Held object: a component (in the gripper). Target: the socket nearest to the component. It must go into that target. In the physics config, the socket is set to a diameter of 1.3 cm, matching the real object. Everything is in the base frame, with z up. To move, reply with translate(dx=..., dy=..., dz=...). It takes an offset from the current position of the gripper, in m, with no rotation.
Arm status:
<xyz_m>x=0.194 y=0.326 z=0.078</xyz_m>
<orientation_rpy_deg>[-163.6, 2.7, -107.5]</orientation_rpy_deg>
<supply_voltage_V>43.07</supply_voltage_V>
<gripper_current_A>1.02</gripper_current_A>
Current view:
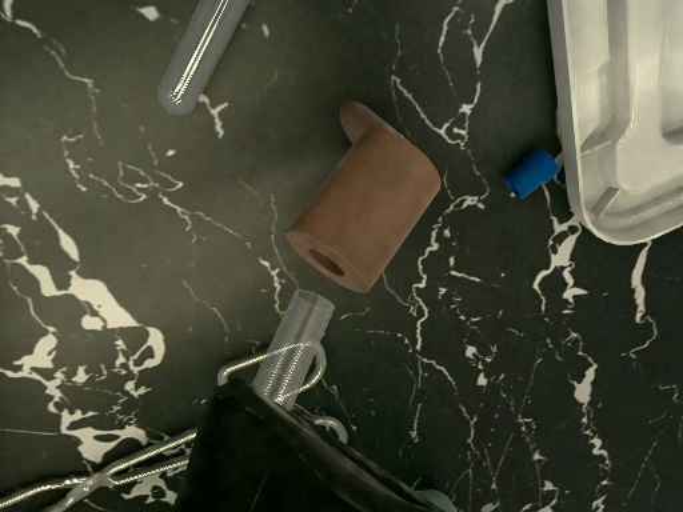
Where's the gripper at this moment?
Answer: x=0.194 y=0.326 z=0.078
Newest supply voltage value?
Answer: 43.07 V
